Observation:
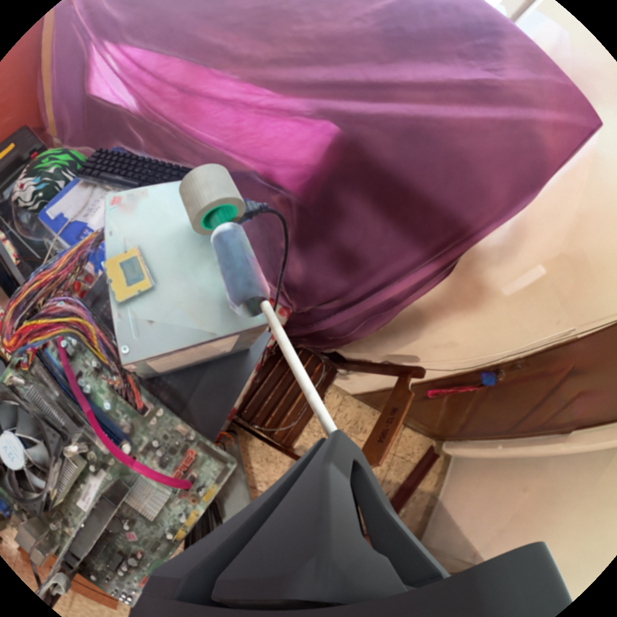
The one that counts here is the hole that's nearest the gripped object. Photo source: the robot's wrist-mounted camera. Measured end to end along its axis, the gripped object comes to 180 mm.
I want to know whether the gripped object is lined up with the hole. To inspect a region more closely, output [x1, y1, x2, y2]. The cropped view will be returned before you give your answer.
[150, 180, 330, 360]
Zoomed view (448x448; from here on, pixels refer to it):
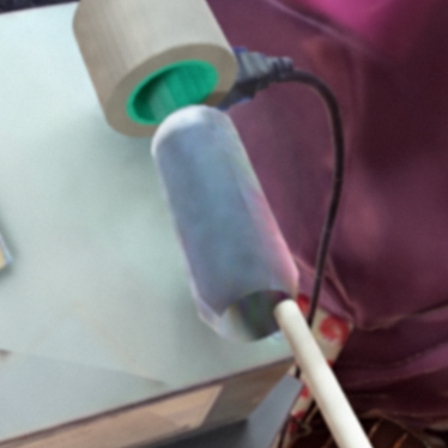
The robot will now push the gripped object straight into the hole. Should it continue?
No. Swing the gripped object's back end 3° right and 22° away from the camera, pivoting on its leading end. Then guide it straight in.
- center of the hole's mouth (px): [172, 93]
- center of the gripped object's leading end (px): [190, 132]
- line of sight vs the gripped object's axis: 37°
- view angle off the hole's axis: 56°
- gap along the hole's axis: 14 mm
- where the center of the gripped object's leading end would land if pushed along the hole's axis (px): [171, 92]
